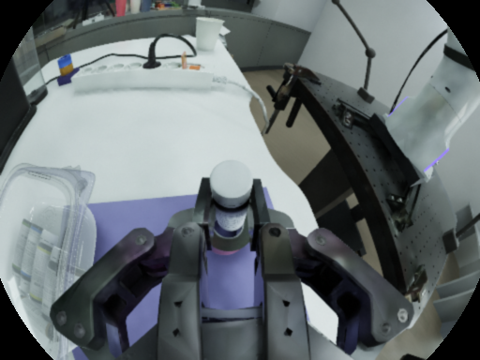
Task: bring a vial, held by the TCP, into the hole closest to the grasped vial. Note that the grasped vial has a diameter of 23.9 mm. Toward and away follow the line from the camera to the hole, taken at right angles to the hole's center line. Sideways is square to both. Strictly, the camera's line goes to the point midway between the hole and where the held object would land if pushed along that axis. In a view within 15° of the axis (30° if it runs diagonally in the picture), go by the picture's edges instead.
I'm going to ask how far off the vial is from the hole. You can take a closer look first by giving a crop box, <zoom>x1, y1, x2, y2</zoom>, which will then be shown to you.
<zoom>200, 130, 310, 240</zoom>
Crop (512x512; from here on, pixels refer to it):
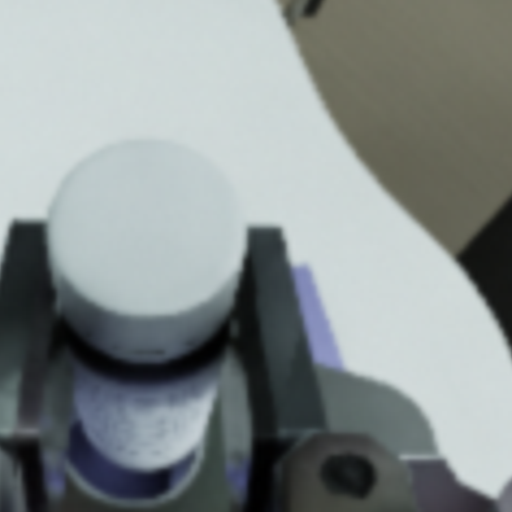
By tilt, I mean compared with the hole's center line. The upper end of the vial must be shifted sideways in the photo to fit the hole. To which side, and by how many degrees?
Right, 7°
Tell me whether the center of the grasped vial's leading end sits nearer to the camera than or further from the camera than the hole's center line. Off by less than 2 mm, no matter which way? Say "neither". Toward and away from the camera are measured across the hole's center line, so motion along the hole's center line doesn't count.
further
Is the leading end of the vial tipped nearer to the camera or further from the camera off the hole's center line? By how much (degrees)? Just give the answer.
further, 11°
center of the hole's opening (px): (130, 432)
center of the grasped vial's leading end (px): (144, 411)
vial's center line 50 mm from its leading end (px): (145, 319)
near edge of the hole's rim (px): (98, 491)
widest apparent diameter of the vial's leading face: 123 px
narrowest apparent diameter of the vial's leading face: 119 px
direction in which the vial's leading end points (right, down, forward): [-0.05, 0.45, 0.89]
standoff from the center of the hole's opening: 4.8 mm
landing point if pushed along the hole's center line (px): (139, 420)
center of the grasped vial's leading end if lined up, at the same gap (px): (134, 424)
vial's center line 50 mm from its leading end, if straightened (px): (213, 283)
